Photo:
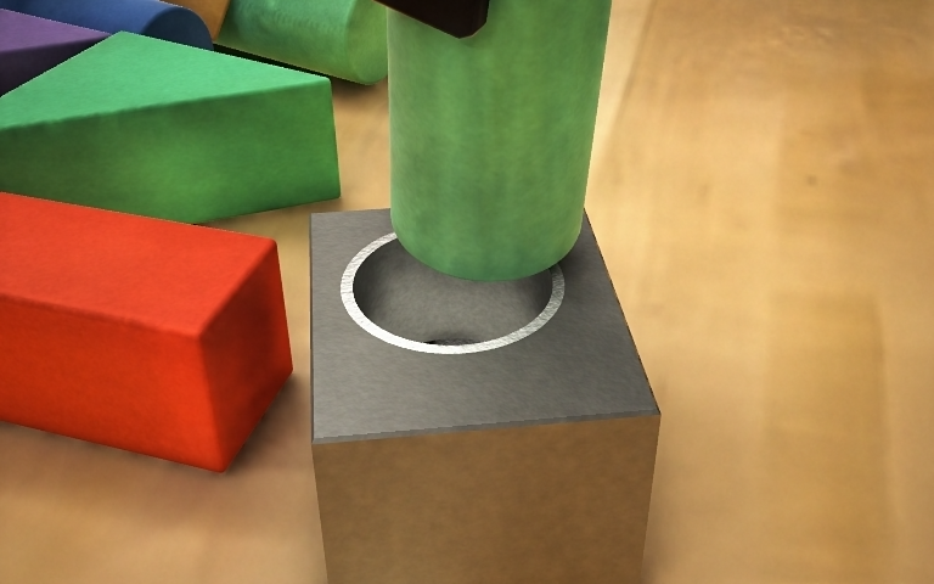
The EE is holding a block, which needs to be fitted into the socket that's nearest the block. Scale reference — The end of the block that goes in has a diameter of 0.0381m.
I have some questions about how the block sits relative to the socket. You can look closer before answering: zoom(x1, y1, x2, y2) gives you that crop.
zoom(260, 0, 760, 500)
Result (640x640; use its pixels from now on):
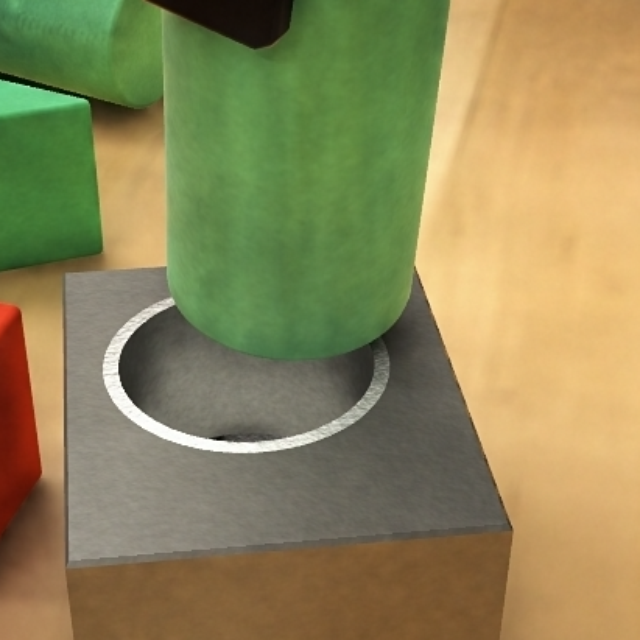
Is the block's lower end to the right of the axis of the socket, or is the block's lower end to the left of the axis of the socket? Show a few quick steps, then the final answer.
Lower end at [289, 278], socket at [246, 361]
Gap along the axis ≈ 7.0 mm
Pushed straight in, it lands at [289, 315]
Its miss has a component of 43.0 px to the right
Scale that way ≈ 6.41 px/mm
Offset = 43.0 / 6.41 = 6.7 mm
So: Right
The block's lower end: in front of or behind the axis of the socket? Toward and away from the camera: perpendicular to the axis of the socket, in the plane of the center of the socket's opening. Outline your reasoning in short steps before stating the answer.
Lower end at [289, 278], socket at [246, 361]
Gap along the axis ≈ 7.0 mm
Pushed straight in, it lands at [289, 315]
Its miss has a component of 45.9 px away from the viewer
Scale that way ≈ 3.7 px/mm
Offset = 45.9 / 3.7 = 12.4 mm
So: Behind
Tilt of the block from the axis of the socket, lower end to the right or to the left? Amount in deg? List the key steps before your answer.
Lower end at [289, 278]
30 mm back along its center line: [298, 119]
If it were straight, that would be at [290, 102]
The difference has a component of 7.6 px to the right
At about 6.99 px/mm, that's 7.6 / 6.99 = 1.1 mm
Its top leans asin(1.1 / 30) = 2° that way, so its lower end points to the left
So: 2° left
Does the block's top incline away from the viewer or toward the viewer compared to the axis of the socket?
Toward
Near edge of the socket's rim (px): [245, 442]
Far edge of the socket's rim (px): [247, 290]
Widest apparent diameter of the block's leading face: 244 px
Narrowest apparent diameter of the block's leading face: 162 px
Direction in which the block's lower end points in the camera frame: [-0.03, 0.70, 0.71]
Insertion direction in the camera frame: [0.01, 0.80, 0.60]
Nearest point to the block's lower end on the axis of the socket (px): [245, 323]
